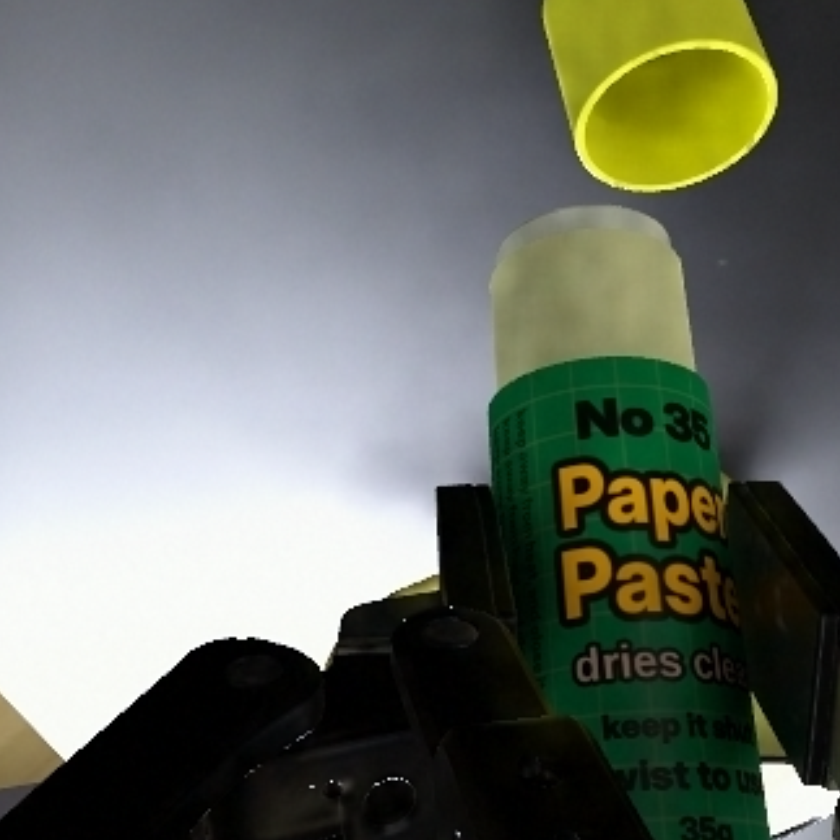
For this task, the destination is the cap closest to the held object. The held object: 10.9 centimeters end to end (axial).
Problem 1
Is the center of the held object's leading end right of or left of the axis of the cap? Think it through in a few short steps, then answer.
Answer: Leading end at [582, 250], cap at [676, 120]
Gap along the axis ≈ 18.7 mm
Pushed straight in, it lands at [557, 155]
Its miss has a component of 123.5 px left
Scale that way ≈ 6.81 px/mm
Offset = 123.5 / 6.81 = 18.1 mm
Answer: Left
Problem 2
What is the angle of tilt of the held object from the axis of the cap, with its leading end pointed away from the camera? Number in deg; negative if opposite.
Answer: -6
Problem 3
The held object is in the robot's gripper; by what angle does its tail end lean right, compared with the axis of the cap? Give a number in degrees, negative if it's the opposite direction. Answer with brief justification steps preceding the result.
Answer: Leading end at [582, 250]
50 mm back along its center line: [615, 586]
If it were straight, that would be at [662, 562]
The difference has a component of 55.7 px left
At about 8.06 px/mm, that's 55.7 / 8.06 = 6.9 mm
Its tail end leans asin(6.9 / 50) = 8° that way, so its leading end points right
Answer: -8
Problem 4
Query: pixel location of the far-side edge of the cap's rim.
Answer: [689, 179]
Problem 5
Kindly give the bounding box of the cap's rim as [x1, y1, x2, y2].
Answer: [584, 49, 769, 184]
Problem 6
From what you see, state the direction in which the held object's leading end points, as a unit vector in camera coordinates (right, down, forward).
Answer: [-0.03, -0.91, 0.42]
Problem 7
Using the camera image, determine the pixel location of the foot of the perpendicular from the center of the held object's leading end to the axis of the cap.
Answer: [707, 215]
